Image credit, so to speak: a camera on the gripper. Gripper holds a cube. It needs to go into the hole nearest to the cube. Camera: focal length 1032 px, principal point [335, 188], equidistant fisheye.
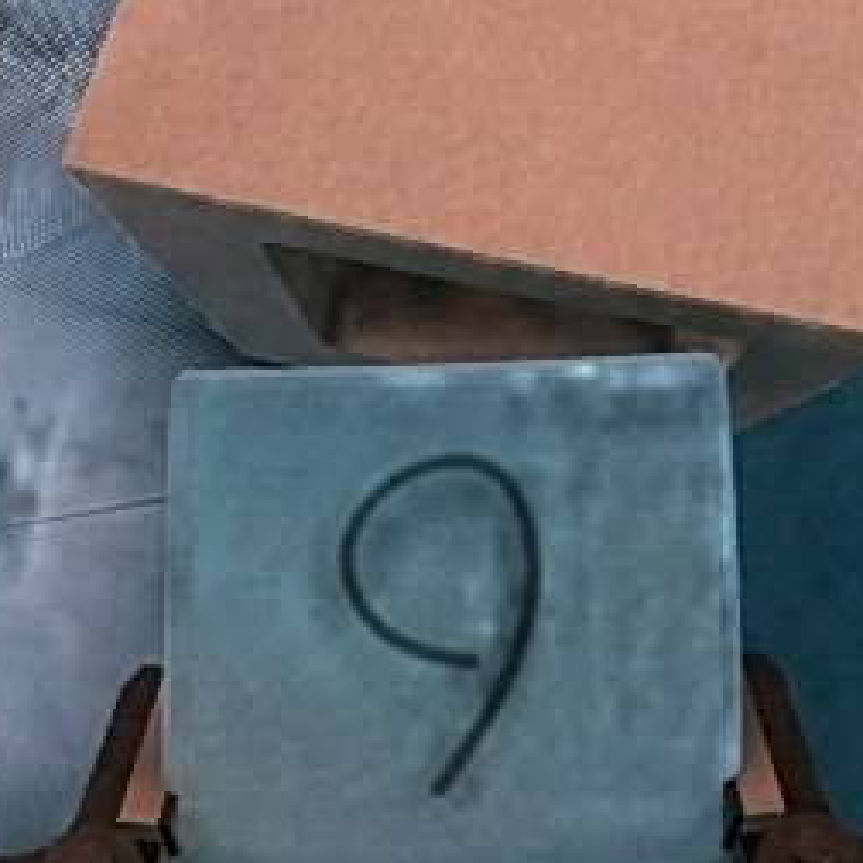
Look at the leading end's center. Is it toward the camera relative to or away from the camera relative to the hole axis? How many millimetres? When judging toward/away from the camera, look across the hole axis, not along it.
Can't tell exactly from this view: somewhere between 23.0 mm toward and 10.0 mm toward. I'd look again from closer, or from another side.
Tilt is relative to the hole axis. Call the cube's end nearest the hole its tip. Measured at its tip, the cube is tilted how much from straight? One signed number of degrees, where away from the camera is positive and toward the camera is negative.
-3.6°
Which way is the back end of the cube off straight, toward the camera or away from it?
Away from the camera, by 3.6°.
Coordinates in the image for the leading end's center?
[450, 389]
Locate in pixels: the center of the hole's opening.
[497, 346]
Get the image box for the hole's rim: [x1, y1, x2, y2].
[256, 238, 762, 416]
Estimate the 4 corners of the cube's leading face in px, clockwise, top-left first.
[167, 367], [731, 346], [631, 398], [268, 411]
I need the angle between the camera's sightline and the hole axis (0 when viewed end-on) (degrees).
78.3°
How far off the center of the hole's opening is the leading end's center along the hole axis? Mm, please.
11.9 mm
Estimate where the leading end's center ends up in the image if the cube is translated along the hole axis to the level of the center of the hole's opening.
[467, 315]
